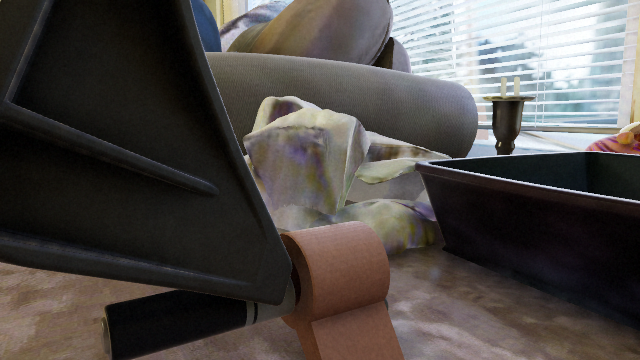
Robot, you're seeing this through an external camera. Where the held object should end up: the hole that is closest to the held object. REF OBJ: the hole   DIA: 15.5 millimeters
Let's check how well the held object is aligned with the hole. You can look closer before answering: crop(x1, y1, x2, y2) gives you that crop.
crop(110, 110, 360, 360)
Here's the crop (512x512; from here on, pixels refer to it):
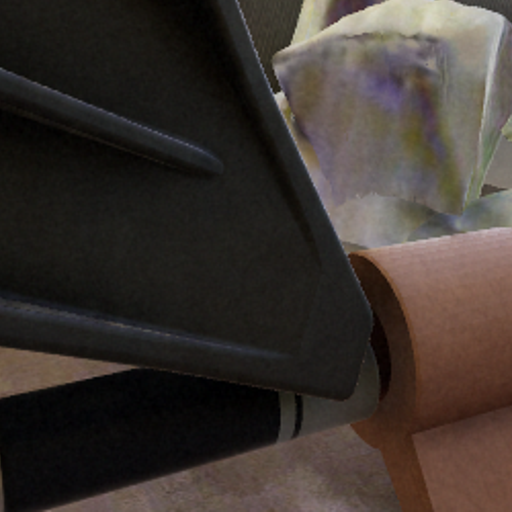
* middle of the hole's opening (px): [364, 351]
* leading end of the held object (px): [364, 367]
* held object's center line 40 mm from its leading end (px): [78, 440]
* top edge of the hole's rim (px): [353, 299]
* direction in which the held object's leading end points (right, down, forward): [0.84, -0.09, 0.54]
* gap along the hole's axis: 1 mm
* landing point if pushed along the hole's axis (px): [371, 365]

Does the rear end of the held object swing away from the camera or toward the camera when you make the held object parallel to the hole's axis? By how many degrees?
toward, 0.2 degrees

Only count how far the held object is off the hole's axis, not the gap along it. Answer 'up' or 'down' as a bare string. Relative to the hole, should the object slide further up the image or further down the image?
up

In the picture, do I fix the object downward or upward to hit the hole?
Fix it upward in the picture.

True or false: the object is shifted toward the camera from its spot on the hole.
True

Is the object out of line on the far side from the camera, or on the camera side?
On the camera side, 1 mm.
